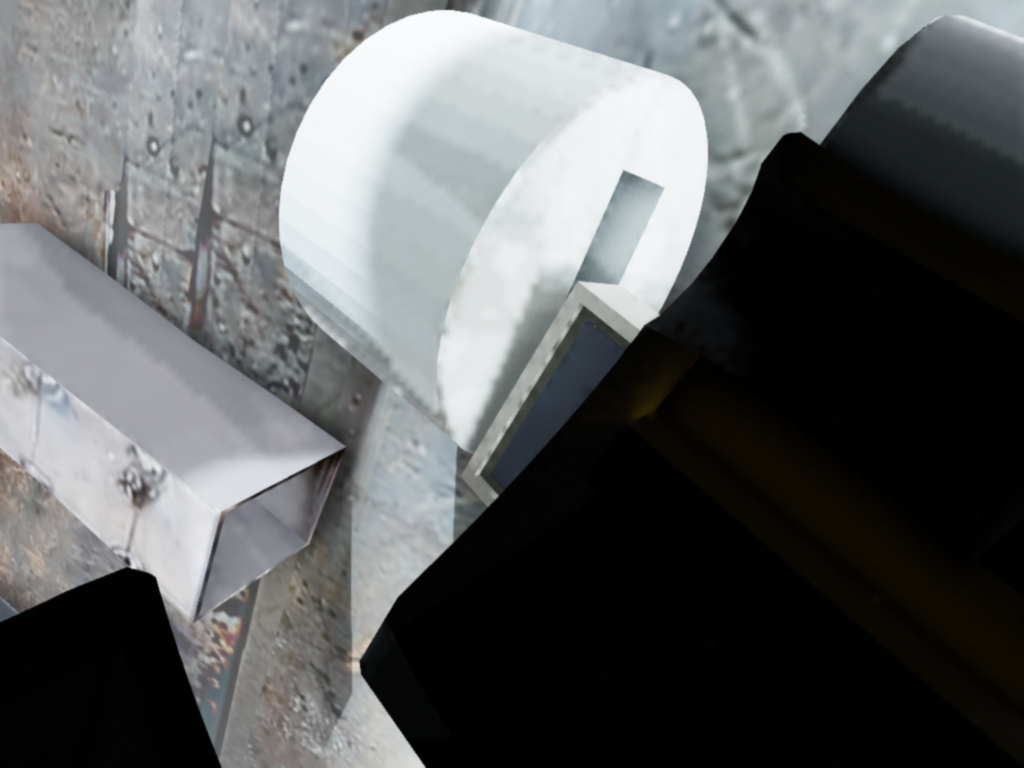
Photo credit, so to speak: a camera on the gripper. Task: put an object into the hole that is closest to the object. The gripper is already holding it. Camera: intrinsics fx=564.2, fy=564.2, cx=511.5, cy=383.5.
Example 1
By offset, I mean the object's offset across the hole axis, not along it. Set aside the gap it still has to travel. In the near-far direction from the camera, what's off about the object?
It's too near the camera.
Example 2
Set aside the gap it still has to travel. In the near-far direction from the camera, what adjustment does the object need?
Move it farther from the camera.
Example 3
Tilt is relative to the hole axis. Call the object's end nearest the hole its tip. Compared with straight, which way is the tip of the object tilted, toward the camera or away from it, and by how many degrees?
Toward the camera, 2°
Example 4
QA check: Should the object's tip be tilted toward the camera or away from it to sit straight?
The tip should be tilted 2° away from the camera.
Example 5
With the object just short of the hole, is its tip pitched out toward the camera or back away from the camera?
Out toward the camera
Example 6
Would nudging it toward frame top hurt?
No
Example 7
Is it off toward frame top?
No
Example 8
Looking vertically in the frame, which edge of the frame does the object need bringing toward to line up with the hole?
The top edge
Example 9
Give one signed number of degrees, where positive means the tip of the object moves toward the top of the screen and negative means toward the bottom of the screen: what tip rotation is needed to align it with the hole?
-7
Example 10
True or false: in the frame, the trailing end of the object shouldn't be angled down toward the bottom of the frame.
True
